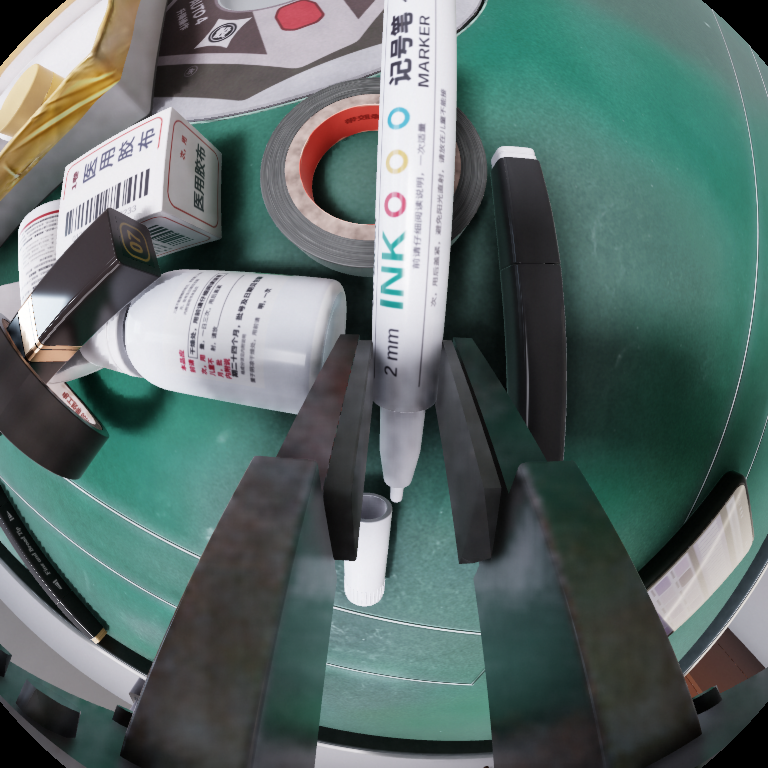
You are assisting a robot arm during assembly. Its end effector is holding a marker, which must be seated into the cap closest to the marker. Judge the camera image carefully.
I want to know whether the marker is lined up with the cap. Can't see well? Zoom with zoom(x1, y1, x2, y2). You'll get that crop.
zoom(310, 380, 500, 570)
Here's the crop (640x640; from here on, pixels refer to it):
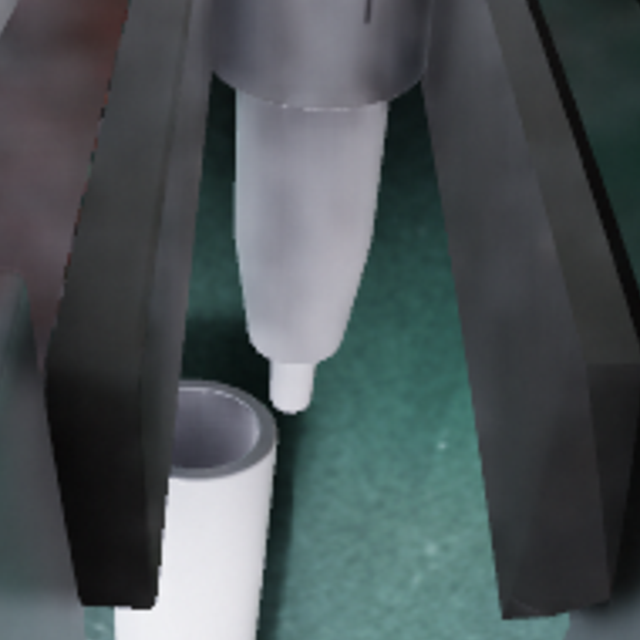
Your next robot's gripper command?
Tilt the marker's back end 7° to the far side, pivoting on its leading end. Move the marker 0.0080 m left and 0.0043 m to the far side. Then slide it straight in.
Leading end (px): (289, 408)
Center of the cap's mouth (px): (193, 426)
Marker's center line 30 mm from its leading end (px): (313, 87)
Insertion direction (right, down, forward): [-0.06, 0.95, 0.31]
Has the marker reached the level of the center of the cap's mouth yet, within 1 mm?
No
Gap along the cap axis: 0.0061 m
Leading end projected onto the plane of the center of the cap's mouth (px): (284, 464)
